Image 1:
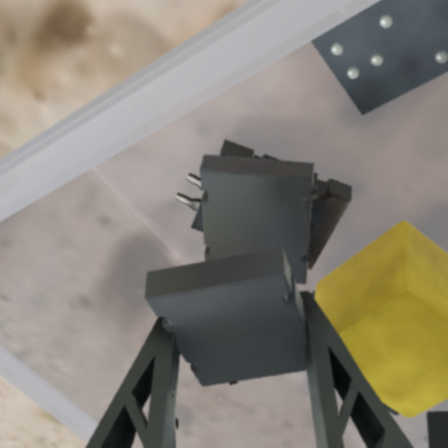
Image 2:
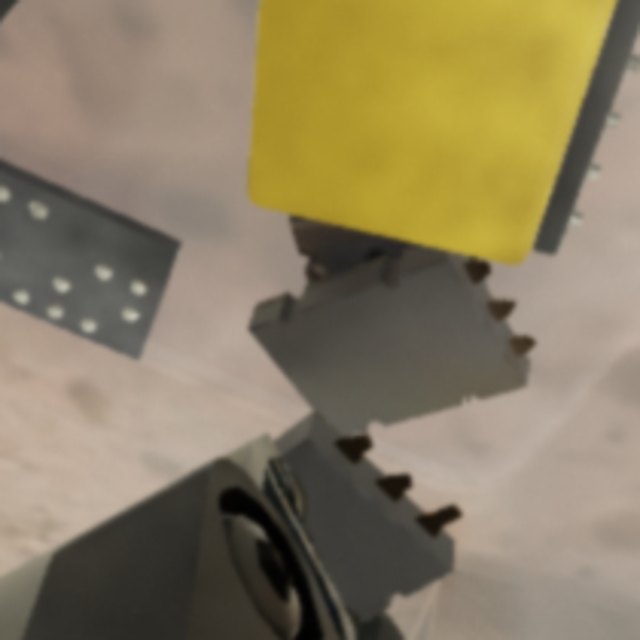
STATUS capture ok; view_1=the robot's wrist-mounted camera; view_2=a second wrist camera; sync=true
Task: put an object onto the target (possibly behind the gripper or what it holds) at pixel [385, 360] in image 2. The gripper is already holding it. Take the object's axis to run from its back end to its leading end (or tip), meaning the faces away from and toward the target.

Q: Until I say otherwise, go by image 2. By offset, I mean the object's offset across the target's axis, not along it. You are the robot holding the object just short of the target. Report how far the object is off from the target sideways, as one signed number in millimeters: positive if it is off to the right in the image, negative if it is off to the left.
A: -5 mm
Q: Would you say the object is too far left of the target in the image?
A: Yes
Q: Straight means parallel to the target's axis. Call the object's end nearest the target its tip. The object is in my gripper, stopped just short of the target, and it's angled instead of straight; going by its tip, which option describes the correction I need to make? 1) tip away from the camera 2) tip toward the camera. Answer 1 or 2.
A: 2
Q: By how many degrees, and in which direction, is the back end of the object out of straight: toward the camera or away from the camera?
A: 13°, toward the camera
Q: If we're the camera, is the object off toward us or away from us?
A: away from us
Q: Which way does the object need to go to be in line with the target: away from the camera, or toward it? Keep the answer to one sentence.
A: It needs to go toward the camera.
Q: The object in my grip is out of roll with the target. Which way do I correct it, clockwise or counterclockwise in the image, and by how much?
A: Clockwise, by 14°.
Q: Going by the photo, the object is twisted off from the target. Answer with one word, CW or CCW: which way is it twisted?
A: CCW
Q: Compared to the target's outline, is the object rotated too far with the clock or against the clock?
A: against
